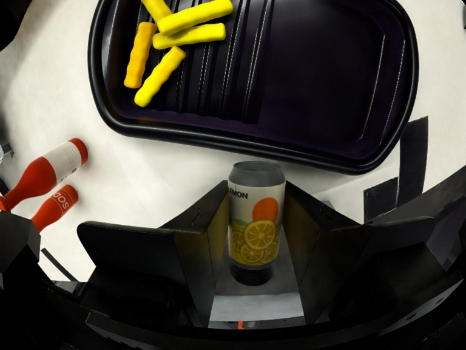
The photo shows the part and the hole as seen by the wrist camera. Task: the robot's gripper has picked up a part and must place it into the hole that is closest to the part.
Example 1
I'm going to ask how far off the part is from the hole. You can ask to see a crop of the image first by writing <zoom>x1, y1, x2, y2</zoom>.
<zoom>110, 120, 330, 340</zoom>
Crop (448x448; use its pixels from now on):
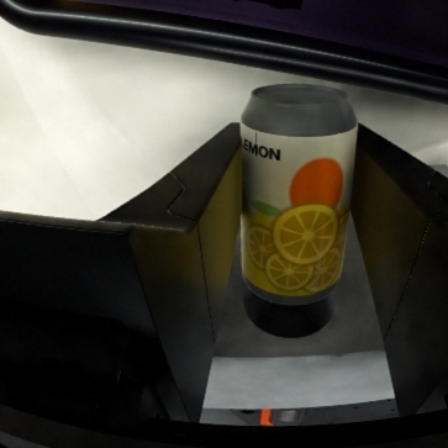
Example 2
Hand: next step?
Swing the part's back end 2° right and 12° closer to the camera, pivoting on its leading end. Shift the part 2 mm farther from the camera. Then push it straight in.
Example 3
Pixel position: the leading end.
(291, 274)
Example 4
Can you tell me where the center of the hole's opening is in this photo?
(289, 299)
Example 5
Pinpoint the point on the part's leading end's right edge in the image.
(340, 277)
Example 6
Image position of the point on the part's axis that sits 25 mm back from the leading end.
(295, 198)
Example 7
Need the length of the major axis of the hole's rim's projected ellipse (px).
92
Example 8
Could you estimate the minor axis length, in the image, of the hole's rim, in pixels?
72
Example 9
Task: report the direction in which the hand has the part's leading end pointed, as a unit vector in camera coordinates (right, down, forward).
[0.00, 0.97, 0.25]
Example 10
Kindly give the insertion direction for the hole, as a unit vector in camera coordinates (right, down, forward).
[0.00, 0.89, 0.46]
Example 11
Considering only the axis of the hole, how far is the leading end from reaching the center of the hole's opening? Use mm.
15 mm
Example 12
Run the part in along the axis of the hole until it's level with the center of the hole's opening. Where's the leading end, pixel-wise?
(287, 303)
